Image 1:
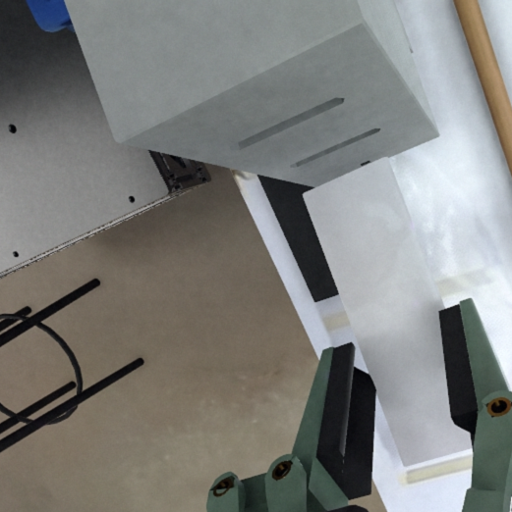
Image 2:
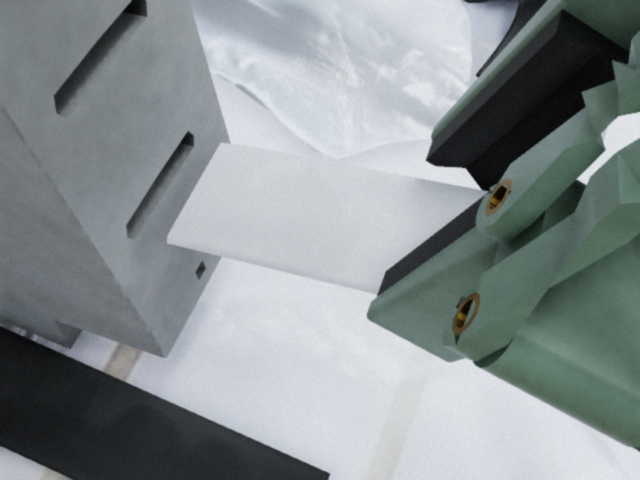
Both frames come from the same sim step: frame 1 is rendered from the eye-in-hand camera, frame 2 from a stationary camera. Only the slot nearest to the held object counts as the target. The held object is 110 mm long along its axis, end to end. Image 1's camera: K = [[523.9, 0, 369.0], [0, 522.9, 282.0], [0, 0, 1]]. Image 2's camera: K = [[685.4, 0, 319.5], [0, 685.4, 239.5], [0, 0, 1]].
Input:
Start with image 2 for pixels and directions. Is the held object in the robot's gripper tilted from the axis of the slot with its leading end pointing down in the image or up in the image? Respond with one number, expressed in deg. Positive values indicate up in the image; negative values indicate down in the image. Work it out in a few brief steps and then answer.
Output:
Leading end at x=196, y=190
50 mm back along its center line: x=372, y=227
If it were straight, that would be at x=371, y=237
The difference has a component of 9.0 px up in the image
At about 4.0 px/mm, that's 9.0 / 4.0 = 2.2 mm
Its back end leans asin(2.2 / 50) = 3° that way, so its leading end points down in the image
Answer: -3
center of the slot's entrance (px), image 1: x=334, y=148
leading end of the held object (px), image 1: x=343, y=176
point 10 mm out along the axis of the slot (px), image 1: x=343, y=173
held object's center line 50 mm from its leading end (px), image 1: x=390, y=300
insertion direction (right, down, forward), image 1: [-0.34, -0.94, -0.01]
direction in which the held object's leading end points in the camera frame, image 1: [-0.35, -0.94, 0.04]
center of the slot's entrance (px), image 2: x=161, y=183
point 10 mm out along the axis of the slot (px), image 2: x=193, y=191
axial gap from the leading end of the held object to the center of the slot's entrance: 11.1 mm
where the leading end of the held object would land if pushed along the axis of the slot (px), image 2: x=161, y=181
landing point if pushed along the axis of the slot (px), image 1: x=333, y=148
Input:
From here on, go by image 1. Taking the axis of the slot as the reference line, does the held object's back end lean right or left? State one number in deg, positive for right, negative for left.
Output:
1
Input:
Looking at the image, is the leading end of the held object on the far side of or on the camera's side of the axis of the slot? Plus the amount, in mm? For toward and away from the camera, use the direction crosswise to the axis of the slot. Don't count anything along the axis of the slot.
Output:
camera's side, 0.8 mm
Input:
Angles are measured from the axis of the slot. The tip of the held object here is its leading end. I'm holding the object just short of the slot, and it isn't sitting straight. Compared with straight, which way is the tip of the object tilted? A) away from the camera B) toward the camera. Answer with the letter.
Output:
A
